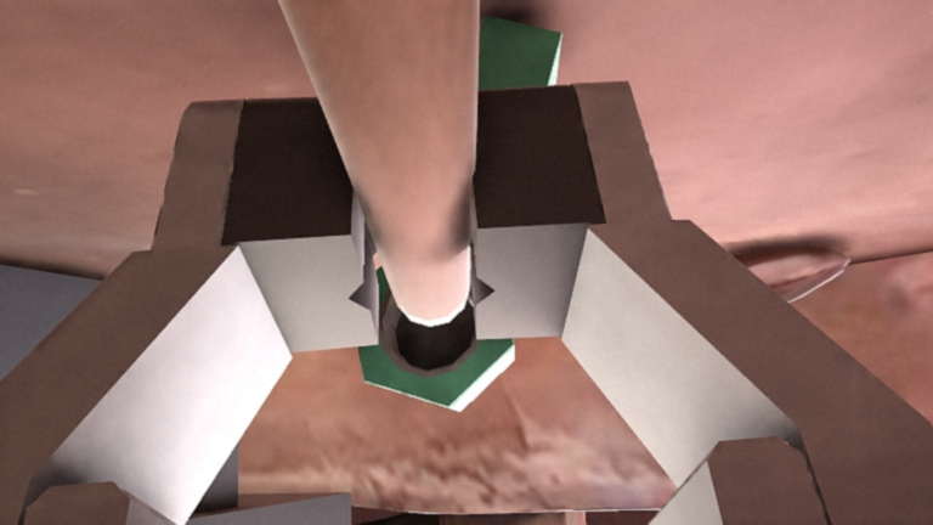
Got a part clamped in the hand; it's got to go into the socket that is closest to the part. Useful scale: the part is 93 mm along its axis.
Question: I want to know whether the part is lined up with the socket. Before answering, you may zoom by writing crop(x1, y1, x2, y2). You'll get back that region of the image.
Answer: crop(350, 160, 610, 420)
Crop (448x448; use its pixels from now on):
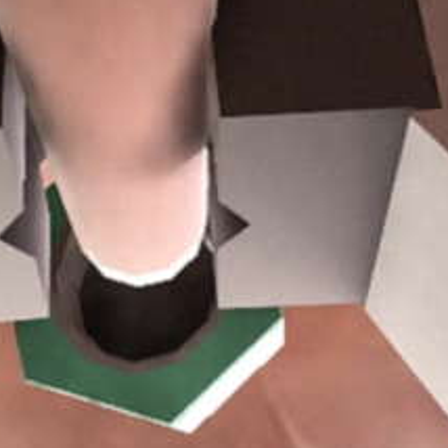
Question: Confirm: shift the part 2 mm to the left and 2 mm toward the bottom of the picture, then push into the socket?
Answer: No. Swing the part's back end 5 degrees to the left and 5 degrees toward the top of the picture, pivoting on its leading end. Then make that move, and slide it straight in.
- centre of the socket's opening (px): (137,275)
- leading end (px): (141,218)
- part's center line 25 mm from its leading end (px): (130,177)
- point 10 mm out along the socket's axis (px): (124,259)
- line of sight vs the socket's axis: 11 degrees
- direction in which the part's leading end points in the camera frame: [-0.02, 0.15, 0.99]
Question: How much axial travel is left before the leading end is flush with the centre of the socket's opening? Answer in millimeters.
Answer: Hard to tell from nearly end-on: about 11 to 25 mm. A side view would help.
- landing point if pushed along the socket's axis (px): (161,253)
